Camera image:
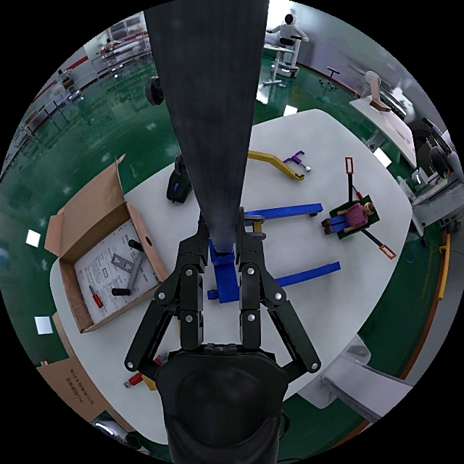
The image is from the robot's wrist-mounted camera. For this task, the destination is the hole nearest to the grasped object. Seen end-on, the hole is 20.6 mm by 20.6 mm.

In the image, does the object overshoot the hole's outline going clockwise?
Yes.
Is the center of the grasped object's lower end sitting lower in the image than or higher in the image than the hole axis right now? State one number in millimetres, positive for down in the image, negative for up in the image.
-1.9
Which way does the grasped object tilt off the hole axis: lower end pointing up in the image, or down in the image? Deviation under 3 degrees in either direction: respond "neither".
neither
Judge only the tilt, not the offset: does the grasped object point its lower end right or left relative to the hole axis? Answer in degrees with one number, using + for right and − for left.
0
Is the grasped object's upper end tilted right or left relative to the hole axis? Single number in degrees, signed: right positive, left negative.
0
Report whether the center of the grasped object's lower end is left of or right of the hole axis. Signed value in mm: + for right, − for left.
+4.4
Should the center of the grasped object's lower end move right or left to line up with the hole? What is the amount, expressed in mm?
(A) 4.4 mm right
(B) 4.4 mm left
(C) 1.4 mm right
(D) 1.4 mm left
B
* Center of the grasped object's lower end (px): (224, 244)
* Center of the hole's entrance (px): (221, 248)
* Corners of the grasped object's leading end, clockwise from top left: (216, 237), (232, 237), (232, 252), (216, 252)
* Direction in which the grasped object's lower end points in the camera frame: [-0.02, 0.29, 0.96]
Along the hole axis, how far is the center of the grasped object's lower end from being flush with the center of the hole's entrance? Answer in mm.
Hard to tell from nearly end-on: about 6 to 29 mm. A side view would help.
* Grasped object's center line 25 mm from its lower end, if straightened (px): (224, 239)
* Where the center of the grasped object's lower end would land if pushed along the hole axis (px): (224, 247)
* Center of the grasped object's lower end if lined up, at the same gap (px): (221, 246)
